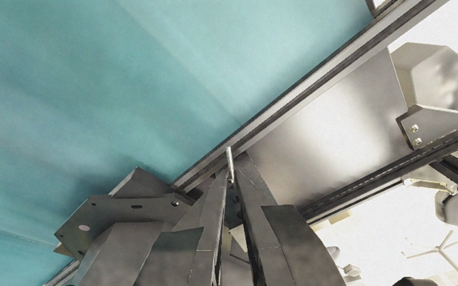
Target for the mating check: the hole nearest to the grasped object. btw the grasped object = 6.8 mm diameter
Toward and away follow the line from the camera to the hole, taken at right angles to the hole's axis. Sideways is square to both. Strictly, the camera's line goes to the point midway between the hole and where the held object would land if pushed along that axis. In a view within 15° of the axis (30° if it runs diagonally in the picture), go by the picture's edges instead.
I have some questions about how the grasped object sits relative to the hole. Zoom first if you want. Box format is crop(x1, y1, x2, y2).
crop(190, 130, 290, 230)
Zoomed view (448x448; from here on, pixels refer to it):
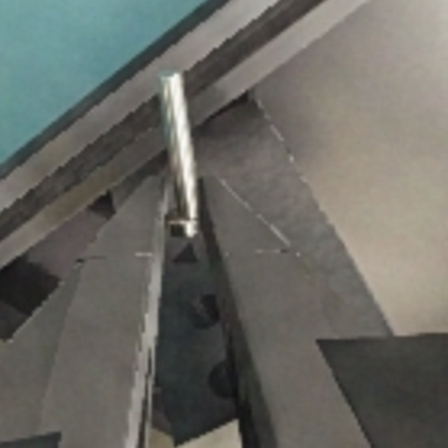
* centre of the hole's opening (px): (205, 311)
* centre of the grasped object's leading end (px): (185, 229)
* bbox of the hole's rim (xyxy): [186, 295, 223, 329]
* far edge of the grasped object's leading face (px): (178, 221)
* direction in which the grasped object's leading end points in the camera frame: [0.14, 0.96, 0.25]
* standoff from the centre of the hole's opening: 21.8 mm
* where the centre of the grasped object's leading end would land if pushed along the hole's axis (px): (227, 303)
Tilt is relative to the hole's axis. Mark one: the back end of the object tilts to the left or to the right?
right
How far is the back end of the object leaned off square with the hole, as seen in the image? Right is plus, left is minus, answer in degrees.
19°
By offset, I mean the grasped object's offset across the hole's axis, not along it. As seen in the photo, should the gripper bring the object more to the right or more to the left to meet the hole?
It should bring it more to the left.
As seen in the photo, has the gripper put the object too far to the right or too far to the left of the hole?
It has put it too far to the right.
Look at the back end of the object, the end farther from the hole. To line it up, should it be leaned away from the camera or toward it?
Toward it
